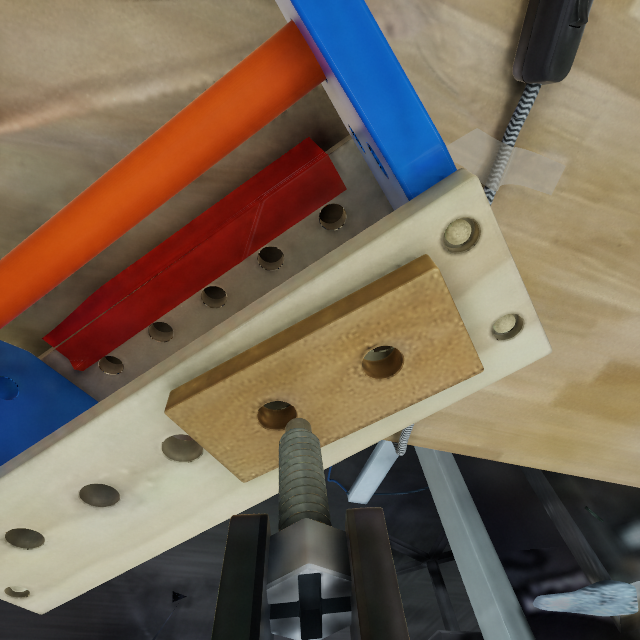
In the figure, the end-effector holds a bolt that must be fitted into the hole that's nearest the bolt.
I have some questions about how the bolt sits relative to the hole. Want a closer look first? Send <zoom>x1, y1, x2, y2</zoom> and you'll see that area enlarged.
<zoom>130, 280, 390, 540</zoom>
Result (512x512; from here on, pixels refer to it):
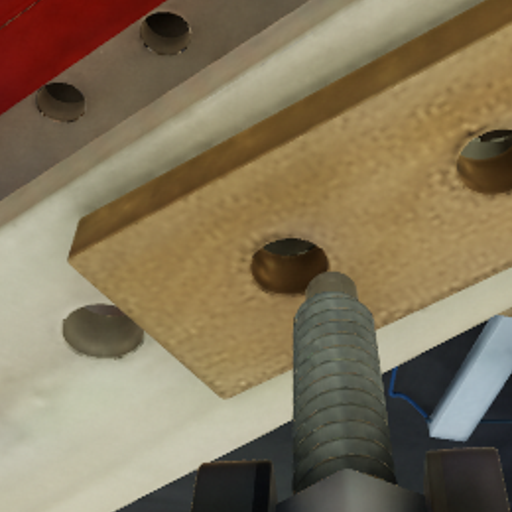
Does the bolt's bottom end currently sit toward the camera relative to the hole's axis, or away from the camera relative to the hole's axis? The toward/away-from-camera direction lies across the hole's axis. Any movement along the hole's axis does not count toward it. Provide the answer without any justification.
toward
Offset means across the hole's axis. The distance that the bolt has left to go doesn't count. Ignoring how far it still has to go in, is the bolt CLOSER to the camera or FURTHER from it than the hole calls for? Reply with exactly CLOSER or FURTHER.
CLOSER
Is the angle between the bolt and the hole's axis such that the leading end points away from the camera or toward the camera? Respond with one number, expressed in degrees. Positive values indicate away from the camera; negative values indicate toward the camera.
11.1
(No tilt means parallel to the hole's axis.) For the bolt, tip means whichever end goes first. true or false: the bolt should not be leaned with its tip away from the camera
true
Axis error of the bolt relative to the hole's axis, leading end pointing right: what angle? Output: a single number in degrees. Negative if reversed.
0.6
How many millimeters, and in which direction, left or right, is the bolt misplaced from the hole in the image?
6.0 mm, right
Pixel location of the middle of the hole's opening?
(289, 268)
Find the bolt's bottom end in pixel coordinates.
(331, 291)
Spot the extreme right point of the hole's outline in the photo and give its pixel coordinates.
(329, 266)
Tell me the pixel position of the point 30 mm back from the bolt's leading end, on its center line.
(342, 454)
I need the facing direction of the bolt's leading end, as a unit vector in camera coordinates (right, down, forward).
[-0.09, -0.36, 0.93]
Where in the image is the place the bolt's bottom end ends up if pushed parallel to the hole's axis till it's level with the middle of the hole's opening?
(327, 239)
